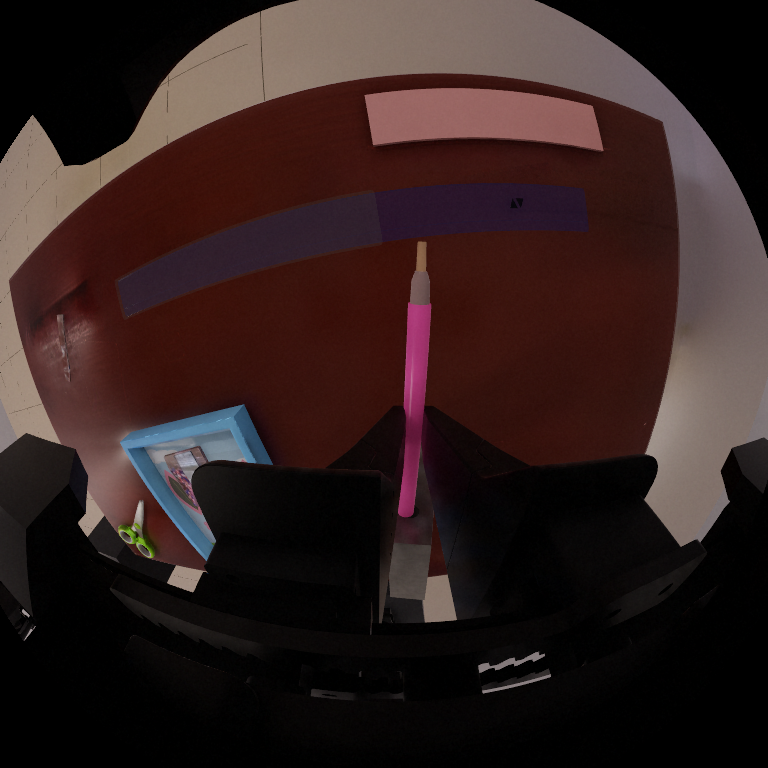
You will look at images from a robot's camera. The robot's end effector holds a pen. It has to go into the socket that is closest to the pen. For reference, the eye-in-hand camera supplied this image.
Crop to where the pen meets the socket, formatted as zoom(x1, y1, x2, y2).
zoom(370, 440, 470, 540)
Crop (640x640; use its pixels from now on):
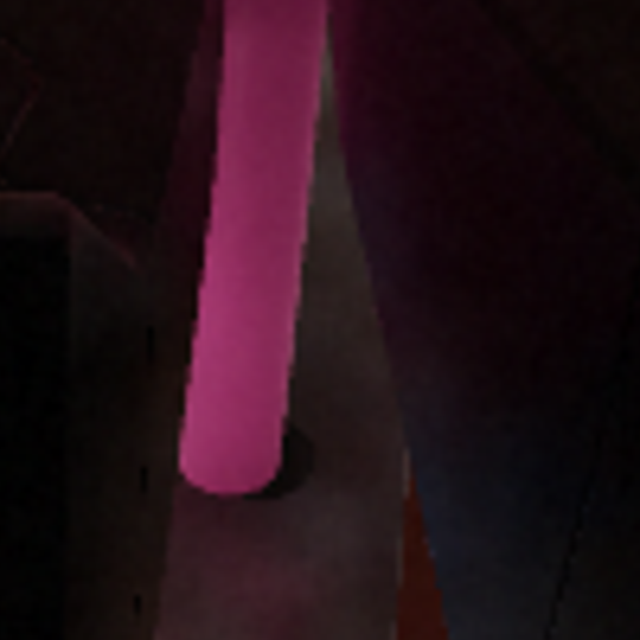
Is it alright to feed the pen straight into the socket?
Not yet. Tilt the pen's back end 3° to the left, pivoting on its leading end. Shift the pen 2 mm to the right and 2 mm further from the camera. Then push it straight in.
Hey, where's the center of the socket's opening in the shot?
(257, 458)
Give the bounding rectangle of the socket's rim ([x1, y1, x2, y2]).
[198, 416, 316, 501]
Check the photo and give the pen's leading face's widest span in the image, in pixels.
103 px
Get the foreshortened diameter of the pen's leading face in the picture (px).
74 px
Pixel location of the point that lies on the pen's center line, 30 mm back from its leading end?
(256, 125)
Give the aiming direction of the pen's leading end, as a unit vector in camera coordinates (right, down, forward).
[-0.02, 0.91, 0.41]
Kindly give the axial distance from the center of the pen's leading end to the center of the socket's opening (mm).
2 mm
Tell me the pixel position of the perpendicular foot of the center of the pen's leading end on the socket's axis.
(257, 438)
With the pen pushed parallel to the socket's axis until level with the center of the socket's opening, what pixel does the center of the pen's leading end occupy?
(228, 476)
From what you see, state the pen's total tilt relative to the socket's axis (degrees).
3°
